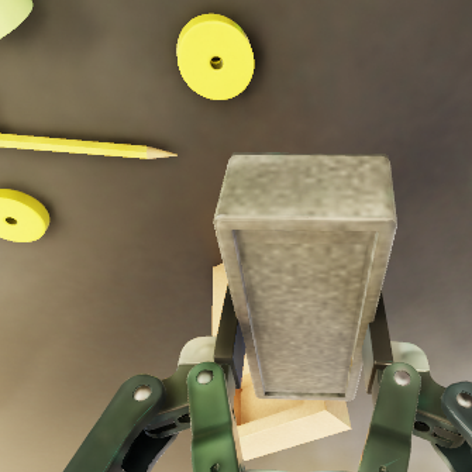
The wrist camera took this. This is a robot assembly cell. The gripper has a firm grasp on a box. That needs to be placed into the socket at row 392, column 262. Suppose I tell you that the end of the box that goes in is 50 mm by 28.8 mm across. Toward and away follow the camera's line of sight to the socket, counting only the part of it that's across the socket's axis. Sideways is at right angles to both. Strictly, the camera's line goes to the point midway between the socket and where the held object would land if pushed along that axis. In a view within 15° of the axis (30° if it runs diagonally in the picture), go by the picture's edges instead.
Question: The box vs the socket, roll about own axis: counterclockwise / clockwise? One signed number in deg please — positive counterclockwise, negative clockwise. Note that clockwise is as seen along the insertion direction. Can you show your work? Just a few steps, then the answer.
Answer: Across its leading end, its midline runs from (259, 372) to (353, 375)
Matched to the socket, that would run from (259, 380) to (351, 367)
So it's rolled about 10° clockwise
Answer: -10

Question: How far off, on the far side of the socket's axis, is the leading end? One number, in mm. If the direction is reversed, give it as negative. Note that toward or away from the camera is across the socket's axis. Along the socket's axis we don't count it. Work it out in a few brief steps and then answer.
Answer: Leading end at (306, 374), socket at (262, 392)
Gap along the axis ≈ 12.8 mm
Pushed straight in, it lands at (316, 382)
Its miss has a component of 39.3 px toward the camera
Scale that way ≈ 1.5 px/mm
Offset = 39.3 / 1.5 = 26.2 mm
Answer: -26.2

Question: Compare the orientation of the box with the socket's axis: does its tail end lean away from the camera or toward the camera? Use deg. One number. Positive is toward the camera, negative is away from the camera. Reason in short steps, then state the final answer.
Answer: Leading end at (306, 374)
50 mm back along its center line: (306, 326)
If it were straight, that would be at (256, 333)
The difference has a component of 30.4 px toward the camera
At about 1.81 px/mm, that's 30.4 / 1.81 = 16.8 mm
Its tail end leans asin(16.8 / 50) = 20° that way, so its leading end points away from the camera
Answer: 20

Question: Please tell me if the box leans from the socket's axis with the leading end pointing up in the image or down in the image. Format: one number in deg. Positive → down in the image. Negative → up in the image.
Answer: 16
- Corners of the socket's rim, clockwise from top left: (225, 381), (298, 355), (305, 404), (226, 430)
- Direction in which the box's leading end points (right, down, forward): [0.01, 0.60, 0.80]
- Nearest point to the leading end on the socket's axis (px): (250, 384)
